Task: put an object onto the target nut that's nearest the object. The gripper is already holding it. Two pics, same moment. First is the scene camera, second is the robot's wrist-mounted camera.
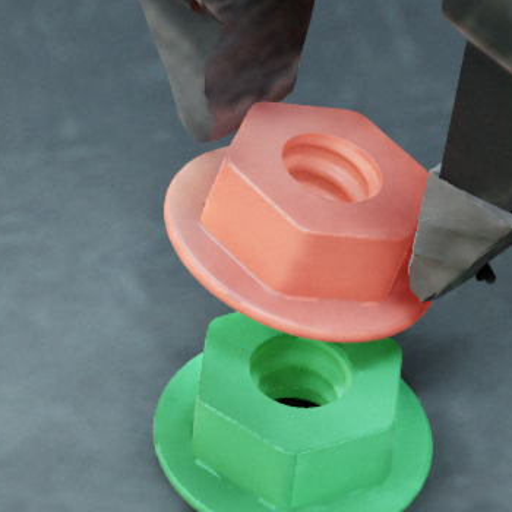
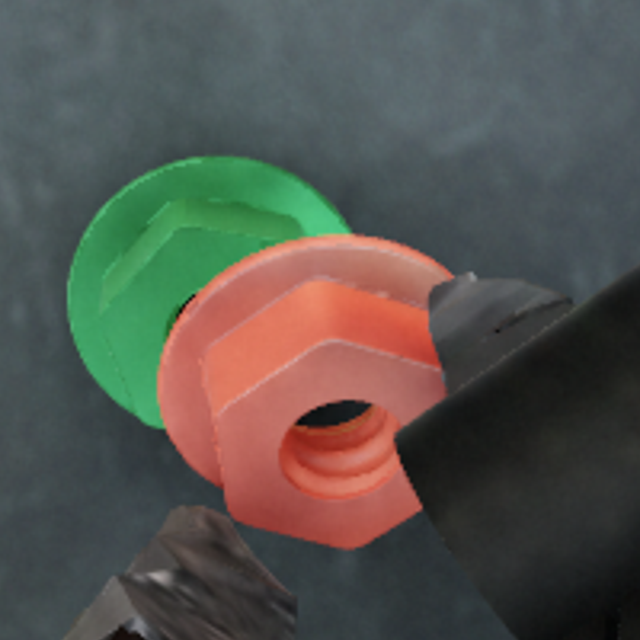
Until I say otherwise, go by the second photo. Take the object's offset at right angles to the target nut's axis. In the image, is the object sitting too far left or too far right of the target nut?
Right

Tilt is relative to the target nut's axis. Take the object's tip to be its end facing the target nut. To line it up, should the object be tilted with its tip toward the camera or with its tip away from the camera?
Tilt it 14° with its tip away from the camera.

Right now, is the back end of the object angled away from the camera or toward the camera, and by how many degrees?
Away from the camera, 14 degrees

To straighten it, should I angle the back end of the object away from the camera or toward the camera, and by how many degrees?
Toward the camera, 14 degrees
